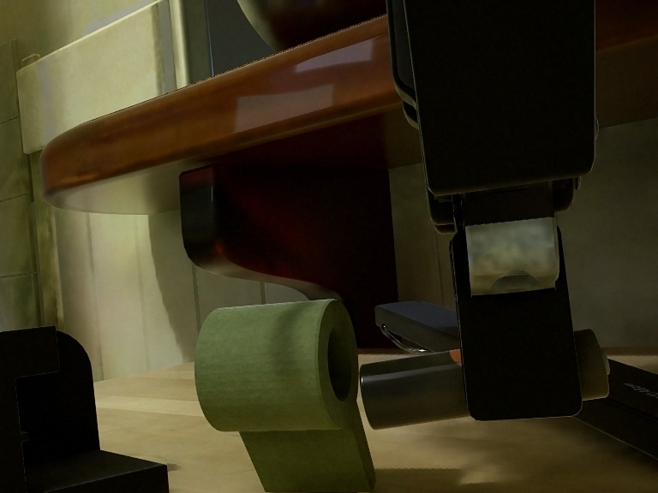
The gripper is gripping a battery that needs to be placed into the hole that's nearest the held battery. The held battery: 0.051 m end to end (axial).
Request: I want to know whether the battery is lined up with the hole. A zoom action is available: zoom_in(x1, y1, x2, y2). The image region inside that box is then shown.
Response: zoom_in(270, 260, 490, 480)
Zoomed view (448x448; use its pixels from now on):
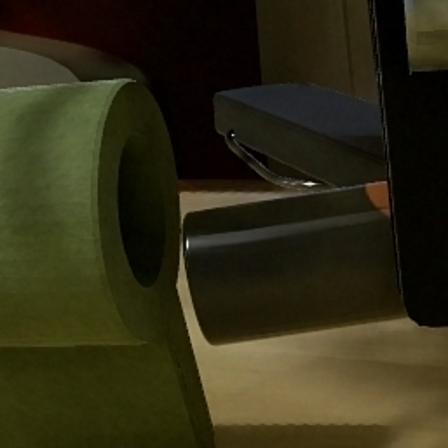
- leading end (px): (191, 280)
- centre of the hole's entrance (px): (142, 209)
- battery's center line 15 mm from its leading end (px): (331, 255)
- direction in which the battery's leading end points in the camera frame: [-0.96, 0.21, 0.17]
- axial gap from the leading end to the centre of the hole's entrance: 4.8 mm
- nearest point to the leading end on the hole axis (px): (185, 207)
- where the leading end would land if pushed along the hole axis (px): (148, 282)

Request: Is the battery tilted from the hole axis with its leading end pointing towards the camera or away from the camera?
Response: towards

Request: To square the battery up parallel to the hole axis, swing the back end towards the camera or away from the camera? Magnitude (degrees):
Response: 8° towards

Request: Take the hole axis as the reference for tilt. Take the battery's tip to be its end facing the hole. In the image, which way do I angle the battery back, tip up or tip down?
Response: Tip up
